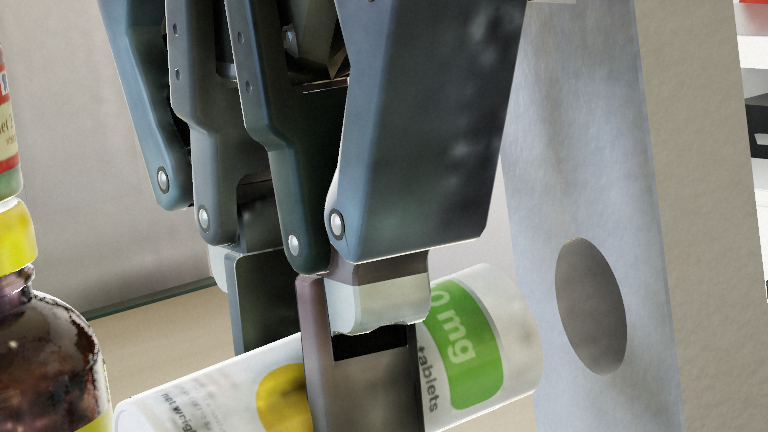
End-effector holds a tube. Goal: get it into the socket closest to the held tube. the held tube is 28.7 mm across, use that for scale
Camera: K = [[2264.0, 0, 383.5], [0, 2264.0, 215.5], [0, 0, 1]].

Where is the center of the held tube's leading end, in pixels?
[503, 329]
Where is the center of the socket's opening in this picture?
[590, 306]
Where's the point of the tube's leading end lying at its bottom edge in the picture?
[527, 394]
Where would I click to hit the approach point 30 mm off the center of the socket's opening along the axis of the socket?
[461, 338]
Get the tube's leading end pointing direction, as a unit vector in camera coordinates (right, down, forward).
[0.85, -0.31, 0.44]
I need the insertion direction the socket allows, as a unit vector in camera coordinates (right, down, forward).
[0.90, -0.20, 0.38]
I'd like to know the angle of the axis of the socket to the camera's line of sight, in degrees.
63
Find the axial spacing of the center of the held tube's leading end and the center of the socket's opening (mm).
20.3
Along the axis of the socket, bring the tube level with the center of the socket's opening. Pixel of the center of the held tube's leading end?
[589, 308]
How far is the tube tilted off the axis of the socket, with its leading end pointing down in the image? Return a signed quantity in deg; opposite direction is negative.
-7
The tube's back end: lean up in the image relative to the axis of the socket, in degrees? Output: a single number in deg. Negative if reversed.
-7
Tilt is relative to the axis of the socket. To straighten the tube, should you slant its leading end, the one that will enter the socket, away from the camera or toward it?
toward
